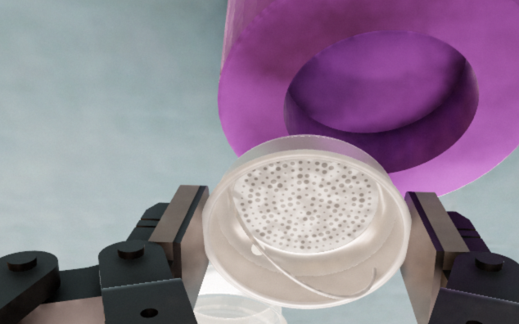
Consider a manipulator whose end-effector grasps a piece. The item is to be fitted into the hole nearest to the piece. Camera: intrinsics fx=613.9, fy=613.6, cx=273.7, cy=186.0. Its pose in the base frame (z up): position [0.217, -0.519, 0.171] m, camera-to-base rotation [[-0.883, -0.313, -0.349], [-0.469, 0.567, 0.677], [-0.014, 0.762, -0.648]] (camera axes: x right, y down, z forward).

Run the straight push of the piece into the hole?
Not yet. Tilt the piece's rear end 12° to the far side, pivoting on its leading end. Shift the piece 21.8 mm right and 5.9 mm to the near side. Then push it straight in.

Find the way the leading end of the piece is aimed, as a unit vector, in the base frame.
[-0.12, 0.17, -0.98]

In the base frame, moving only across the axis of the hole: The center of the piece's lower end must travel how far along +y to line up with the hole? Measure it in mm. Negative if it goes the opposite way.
-17.6

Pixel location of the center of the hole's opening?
(379, 110)

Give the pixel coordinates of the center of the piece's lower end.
(305, 200)

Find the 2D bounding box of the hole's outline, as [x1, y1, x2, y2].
[283, 29, 479, 174]

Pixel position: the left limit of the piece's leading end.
(226, 206)

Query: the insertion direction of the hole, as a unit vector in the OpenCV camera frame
[0.01, -0.76, 0.65]

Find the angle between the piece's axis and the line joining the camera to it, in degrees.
39°

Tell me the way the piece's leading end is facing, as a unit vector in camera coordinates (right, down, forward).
[0.04, -0.61, 0.79]

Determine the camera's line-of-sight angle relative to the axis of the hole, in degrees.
43°

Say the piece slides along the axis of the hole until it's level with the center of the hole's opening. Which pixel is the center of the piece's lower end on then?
(303, 133)

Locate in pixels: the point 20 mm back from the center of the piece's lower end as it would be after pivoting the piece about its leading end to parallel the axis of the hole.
(306, 263)
